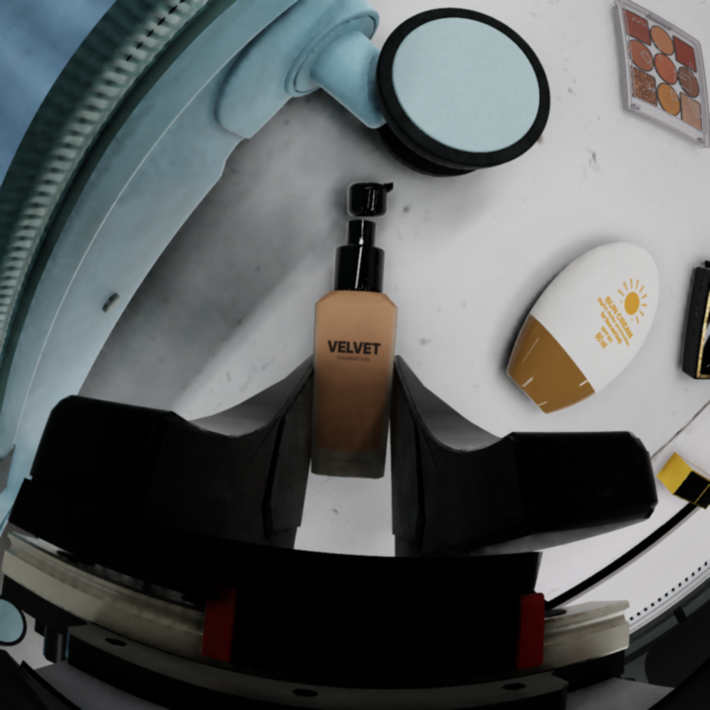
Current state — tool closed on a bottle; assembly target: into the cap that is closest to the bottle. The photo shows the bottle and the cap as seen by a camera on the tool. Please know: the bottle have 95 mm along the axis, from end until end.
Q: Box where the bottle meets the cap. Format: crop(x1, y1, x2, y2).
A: crop(290, 200, 430, 340)
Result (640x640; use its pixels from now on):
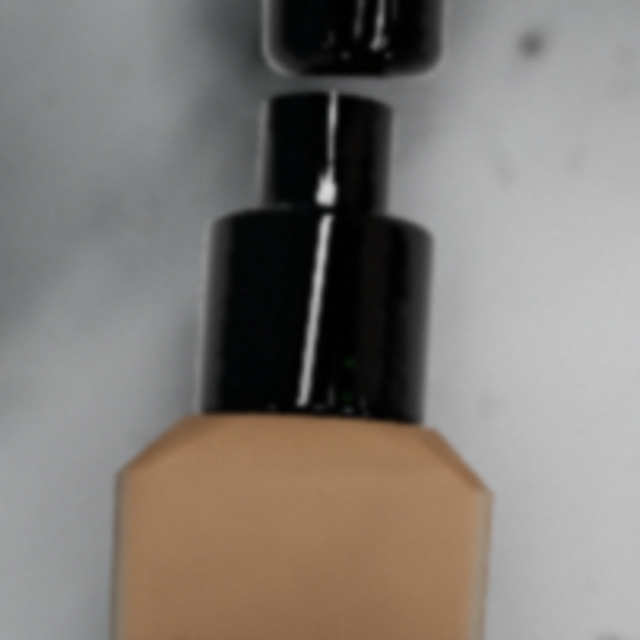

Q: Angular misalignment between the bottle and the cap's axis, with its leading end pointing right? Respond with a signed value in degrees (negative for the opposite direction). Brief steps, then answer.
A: Leading end at (328,109)
30 mm back along its center line: (309,462)
If it were straight, that would be at (318,454)
The difference has a component of 7.9 px left
At about 11.78 px/mm, that's 7.9 / 11.78 = 0.7 mm
Its back end leans asin(0.7 / 30) = 1° that way, so its leading end points right
=> +1

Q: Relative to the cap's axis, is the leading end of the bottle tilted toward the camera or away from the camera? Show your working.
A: If it were straight, the bottle would be seen about 91° from end-on
It's seen about 75° from end-on
Its back end leans 91 - 75 = 16° toward the camera, so its leading end points away from the camera
=> away
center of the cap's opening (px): (353,76)
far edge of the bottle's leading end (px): (328,126)
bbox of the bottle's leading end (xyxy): [261, 91, 396, 126]
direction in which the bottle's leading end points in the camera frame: [0.05, -0.99, -0.10]
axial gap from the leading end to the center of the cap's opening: 2.9 mm
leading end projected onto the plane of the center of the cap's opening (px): (329,75)
